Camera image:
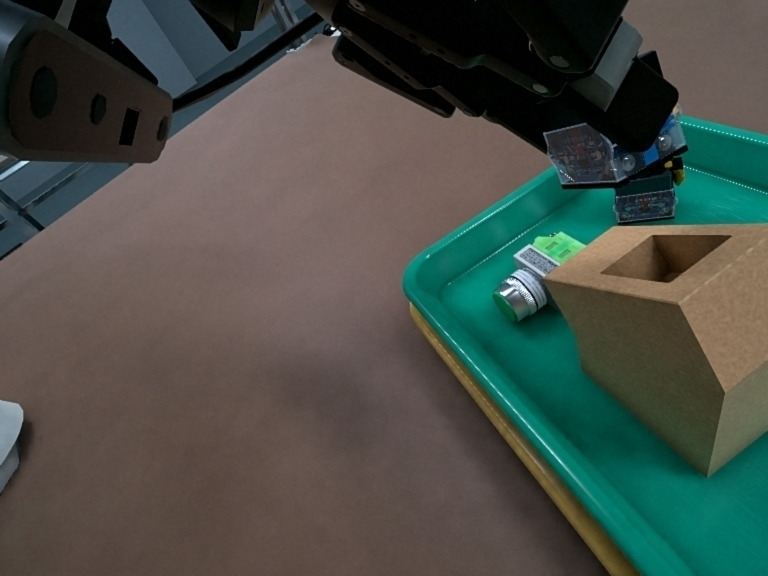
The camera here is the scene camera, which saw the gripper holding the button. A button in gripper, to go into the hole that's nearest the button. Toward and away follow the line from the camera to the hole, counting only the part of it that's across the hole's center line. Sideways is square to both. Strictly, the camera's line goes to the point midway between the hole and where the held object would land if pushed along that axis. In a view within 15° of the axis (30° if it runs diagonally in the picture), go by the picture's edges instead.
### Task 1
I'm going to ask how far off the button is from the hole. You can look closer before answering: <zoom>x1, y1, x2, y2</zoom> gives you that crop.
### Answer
<zoom>518, 110, 768, 360</zoom>
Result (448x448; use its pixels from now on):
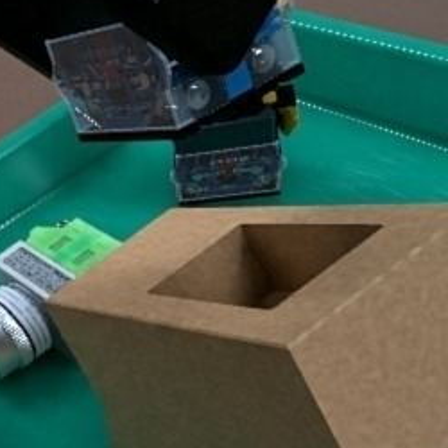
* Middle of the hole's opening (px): (253, 262)
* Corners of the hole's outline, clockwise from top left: (144, 293), (240, 223), (386, 224), (270, 310)
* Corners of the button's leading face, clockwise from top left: (80, 143), (182, 87), (305, 73), (184, 140)
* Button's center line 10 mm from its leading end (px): (168, 67)
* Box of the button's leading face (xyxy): [80, 73, 305, 143]
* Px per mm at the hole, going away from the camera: 1.9
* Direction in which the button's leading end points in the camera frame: [0.44, 0.86, 0.27]
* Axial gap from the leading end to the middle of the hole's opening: 38 mm
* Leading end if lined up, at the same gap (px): (177, 115)
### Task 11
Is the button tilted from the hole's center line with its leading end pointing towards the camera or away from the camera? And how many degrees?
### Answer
0°
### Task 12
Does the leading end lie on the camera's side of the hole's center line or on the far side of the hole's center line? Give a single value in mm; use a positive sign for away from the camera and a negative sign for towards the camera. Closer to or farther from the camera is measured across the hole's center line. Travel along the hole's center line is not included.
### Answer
1
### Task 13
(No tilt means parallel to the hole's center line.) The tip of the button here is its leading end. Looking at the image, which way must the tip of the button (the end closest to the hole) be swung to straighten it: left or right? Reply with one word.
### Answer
right
